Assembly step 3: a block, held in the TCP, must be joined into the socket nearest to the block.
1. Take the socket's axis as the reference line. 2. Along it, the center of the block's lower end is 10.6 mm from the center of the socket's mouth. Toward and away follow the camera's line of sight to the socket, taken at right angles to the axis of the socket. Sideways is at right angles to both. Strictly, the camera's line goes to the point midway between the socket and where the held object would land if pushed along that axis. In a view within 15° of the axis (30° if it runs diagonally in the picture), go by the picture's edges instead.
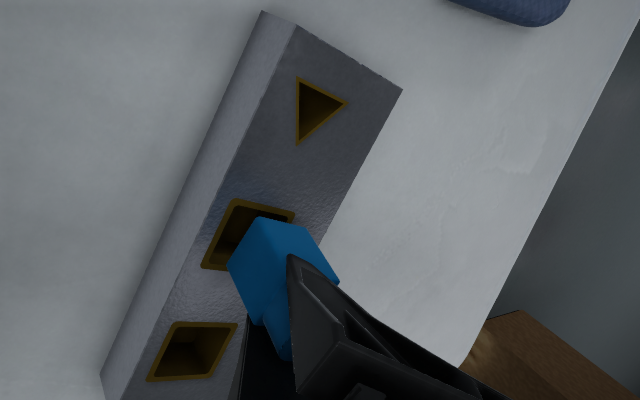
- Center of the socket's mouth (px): [249, 239]
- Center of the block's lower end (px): [267, 246]
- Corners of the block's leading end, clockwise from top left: [256, 215], [308, 227], [276, 274], [224, 266]
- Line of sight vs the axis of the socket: 42.4°
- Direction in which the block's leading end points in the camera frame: [-0.44, -0.58, 0.68]
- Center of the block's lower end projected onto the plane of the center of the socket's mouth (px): [258, 235]
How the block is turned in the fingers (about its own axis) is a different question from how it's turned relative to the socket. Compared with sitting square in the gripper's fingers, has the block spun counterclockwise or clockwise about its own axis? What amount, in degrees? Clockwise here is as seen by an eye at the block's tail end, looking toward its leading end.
0.4° counterclockwise
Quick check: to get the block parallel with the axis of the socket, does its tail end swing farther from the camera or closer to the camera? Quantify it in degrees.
3.5° closer
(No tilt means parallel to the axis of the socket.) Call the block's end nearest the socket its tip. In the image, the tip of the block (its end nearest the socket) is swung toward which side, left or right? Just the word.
right
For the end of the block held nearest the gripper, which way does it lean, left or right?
left
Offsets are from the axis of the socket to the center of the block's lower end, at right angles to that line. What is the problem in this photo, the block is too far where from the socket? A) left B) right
B
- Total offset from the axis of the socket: 4.9 mm
